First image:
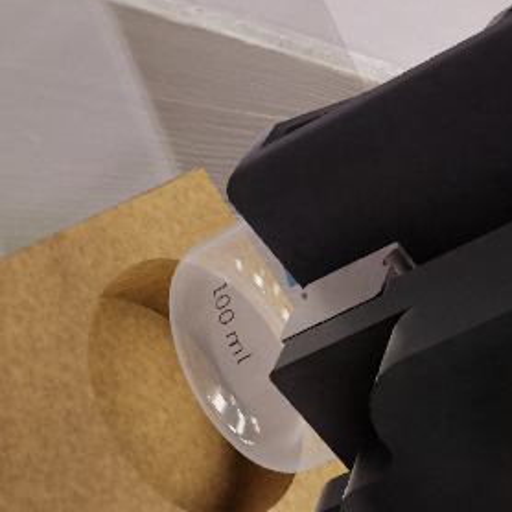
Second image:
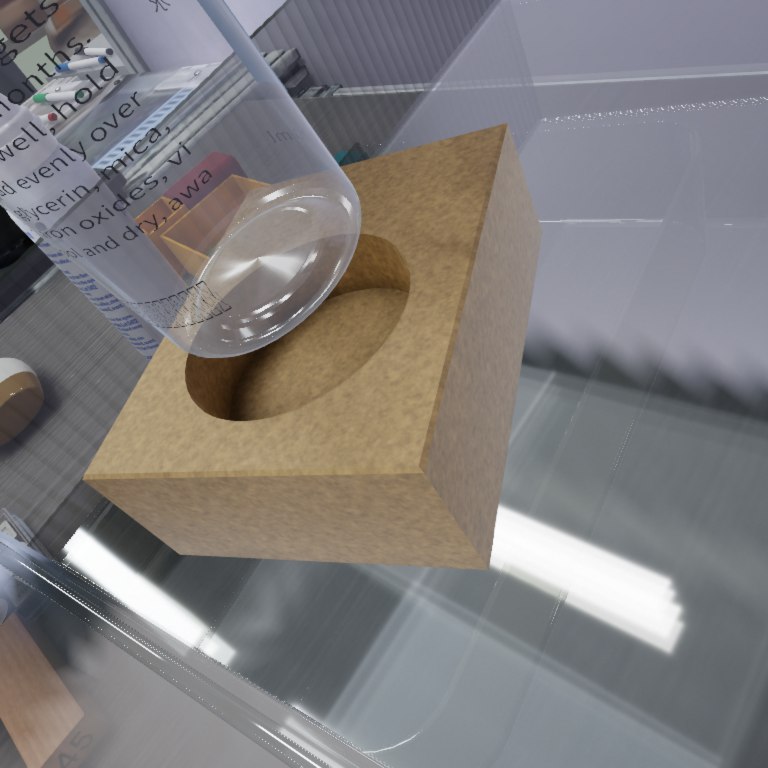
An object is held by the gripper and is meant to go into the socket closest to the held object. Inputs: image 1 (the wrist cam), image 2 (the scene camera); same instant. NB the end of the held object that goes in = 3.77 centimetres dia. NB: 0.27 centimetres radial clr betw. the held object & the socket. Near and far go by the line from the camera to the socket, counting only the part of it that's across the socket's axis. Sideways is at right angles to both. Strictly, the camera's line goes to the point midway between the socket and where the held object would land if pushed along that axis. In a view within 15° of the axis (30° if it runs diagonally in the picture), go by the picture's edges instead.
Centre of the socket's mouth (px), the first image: (204, 383)
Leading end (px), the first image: (245, 359)
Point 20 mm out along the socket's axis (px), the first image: (302, 325)
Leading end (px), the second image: (267, 267)
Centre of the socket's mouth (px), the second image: (293, 318)
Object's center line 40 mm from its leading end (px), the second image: (67, 55)
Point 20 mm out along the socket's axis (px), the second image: (227, 226)
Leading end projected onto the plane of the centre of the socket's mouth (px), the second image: (297, 310)
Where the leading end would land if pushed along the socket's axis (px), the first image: (197, 388)

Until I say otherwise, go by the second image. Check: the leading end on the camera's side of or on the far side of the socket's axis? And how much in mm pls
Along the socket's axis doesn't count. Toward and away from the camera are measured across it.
Far side, 1.3 mm

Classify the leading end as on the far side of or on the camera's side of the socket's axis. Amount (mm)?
Far side, 1.3 mm

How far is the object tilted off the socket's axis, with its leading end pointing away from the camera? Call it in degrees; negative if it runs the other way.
4

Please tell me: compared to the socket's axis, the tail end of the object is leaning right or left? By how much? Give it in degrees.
Left, 7°

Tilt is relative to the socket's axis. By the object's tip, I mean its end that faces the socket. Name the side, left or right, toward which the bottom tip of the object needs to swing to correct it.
left

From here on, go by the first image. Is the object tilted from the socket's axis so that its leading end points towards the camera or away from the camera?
Towards
